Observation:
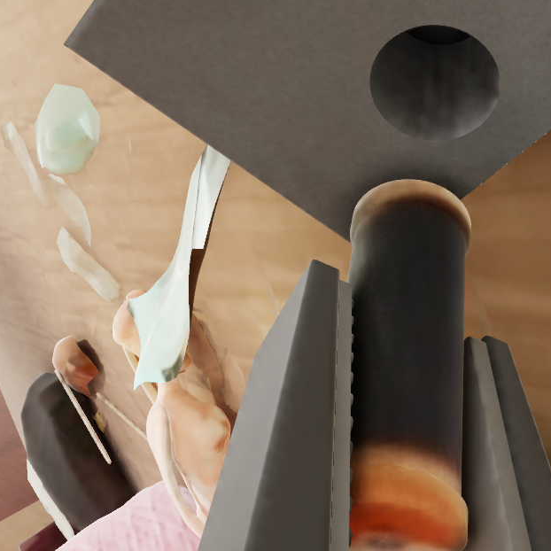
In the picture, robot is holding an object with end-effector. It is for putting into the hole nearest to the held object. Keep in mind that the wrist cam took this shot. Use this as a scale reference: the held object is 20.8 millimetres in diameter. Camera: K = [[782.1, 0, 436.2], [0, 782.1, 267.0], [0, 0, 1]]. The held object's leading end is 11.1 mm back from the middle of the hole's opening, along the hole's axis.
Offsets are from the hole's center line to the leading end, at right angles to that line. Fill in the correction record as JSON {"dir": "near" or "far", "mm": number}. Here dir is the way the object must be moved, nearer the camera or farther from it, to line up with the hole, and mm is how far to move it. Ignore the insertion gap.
{"dir": "near", "mm": 21.1}

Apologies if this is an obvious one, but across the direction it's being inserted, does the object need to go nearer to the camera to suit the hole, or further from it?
nearer

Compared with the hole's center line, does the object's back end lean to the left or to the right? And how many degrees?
0°

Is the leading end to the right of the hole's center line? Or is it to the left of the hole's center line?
left

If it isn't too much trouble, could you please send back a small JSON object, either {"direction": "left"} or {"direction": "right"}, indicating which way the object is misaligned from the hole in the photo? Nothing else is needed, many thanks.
{"direction": "left"}

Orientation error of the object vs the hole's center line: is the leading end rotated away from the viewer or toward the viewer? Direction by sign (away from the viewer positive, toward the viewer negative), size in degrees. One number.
-1
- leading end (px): (411, 224)
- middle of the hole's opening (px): (434, 86)
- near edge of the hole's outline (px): (440, 25)
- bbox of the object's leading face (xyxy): [352, 177, 471, 266]
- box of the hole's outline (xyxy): [369, 25, 500, 140]
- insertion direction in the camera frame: [0.03, -0.69, 0.72]
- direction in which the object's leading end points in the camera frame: [0.04, -0.70, 0.71]
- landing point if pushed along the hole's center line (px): (415, 185)
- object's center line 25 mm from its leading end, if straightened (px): (402, 330)
